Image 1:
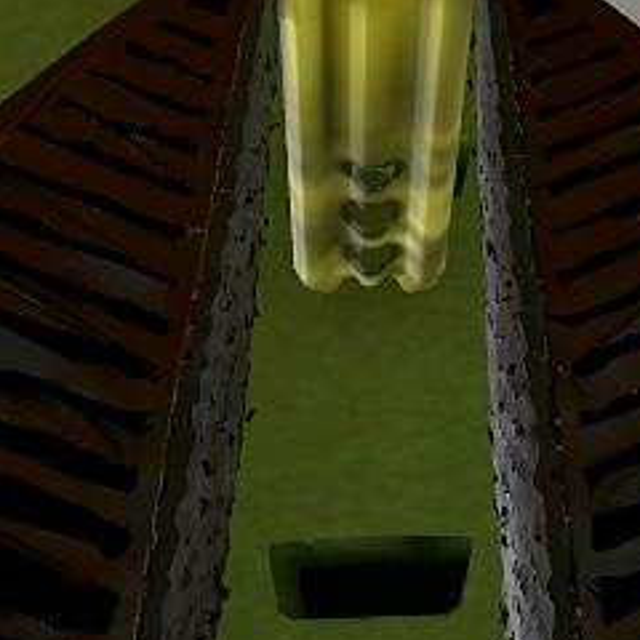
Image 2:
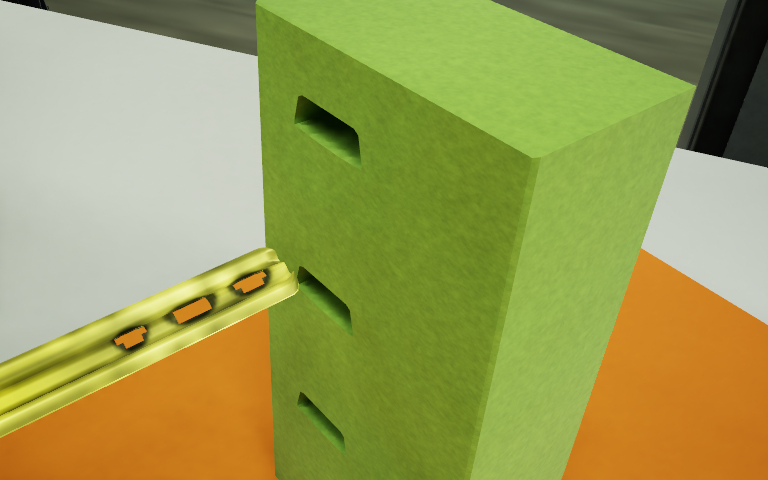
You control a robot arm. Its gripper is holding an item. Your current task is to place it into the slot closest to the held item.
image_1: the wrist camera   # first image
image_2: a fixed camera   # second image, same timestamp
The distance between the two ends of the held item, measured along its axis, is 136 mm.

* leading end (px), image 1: [369, 282]
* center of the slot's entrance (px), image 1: [377, 169]
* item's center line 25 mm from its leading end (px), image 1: [372, 189]
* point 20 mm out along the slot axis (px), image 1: [359, 114]
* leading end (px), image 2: [284, 264]
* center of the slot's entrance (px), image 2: [323, 298]
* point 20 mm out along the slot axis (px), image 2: [234, 342]
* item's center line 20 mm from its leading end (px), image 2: [179, 313]
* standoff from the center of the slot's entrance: 8.7 mm
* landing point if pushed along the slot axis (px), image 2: [323, 246]
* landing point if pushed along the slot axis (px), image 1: [377, 300]
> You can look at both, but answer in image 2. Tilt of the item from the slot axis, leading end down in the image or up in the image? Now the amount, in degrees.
0°
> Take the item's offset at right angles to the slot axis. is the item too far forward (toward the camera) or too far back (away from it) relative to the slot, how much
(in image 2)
too far forward, 9.0 mm
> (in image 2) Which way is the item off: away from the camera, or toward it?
toward
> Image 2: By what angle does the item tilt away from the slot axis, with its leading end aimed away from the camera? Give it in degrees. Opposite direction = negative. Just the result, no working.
-8
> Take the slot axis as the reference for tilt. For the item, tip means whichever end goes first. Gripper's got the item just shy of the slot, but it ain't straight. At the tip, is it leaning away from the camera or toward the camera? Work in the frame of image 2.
Toward
